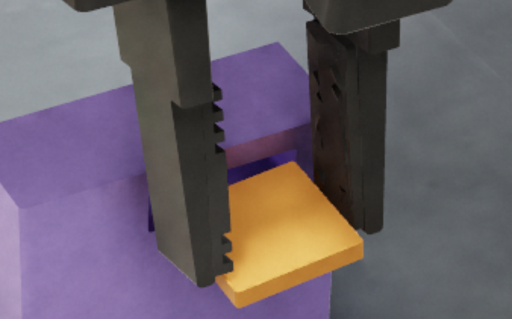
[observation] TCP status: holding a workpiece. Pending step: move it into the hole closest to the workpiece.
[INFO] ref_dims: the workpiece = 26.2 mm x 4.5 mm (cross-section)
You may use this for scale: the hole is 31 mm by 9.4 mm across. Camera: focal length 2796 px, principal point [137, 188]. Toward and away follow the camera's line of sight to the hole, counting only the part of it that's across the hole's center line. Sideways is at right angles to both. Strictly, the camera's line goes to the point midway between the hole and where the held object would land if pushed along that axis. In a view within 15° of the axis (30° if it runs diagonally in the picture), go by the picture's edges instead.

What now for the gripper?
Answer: Turn the workpiece 5.3° clockwise, as seen from its tail end. Then slide it straight in.
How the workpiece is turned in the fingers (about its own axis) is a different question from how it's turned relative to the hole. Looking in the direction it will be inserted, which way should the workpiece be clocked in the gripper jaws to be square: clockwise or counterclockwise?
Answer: Clockwise
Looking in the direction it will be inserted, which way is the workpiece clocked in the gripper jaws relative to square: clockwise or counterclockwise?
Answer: Counterclockwise
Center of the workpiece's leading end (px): [232, 192]
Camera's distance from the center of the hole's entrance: 52.3 cm
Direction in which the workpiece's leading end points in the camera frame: [-0.45, -0.57, 0.69]
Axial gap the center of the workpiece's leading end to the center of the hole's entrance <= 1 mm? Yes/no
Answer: No
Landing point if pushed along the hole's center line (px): [224, 182]
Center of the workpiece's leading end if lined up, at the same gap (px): [230, 200]
